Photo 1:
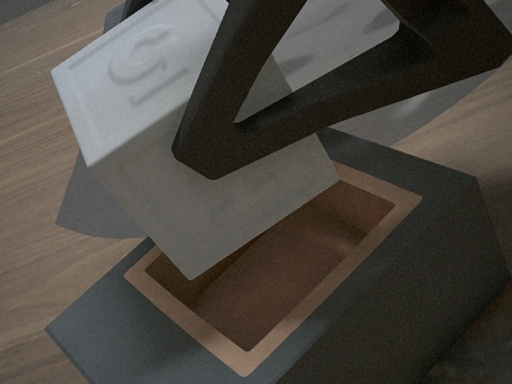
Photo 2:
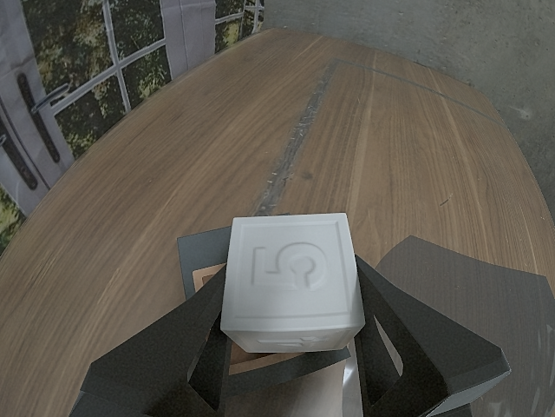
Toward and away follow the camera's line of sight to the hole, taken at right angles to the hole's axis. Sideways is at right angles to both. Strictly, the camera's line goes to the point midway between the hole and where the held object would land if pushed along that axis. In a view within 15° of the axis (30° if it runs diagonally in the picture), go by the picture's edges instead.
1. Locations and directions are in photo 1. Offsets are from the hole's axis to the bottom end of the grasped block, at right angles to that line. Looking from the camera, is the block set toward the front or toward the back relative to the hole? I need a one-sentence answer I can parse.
It is set toward the back.
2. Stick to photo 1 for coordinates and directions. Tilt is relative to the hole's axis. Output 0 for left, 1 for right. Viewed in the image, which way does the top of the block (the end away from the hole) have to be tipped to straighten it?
1
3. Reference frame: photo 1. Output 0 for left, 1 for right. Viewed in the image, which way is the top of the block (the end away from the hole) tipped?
0
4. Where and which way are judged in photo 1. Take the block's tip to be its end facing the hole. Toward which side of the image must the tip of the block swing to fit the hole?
Left
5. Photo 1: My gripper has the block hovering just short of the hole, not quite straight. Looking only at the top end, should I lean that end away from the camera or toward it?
Away from the camera.
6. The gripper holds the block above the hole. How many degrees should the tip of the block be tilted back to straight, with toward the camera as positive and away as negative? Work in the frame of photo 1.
+8°
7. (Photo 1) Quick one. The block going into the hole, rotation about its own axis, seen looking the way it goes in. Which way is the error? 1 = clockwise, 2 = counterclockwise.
1
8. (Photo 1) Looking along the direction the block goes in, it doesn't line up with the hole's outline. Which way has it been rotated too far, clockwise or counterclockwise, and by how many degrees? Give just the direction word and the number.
clockwise 18
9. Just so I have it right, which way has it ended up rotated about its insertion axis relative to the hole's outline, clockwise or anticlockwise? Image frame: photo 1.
Clockwise
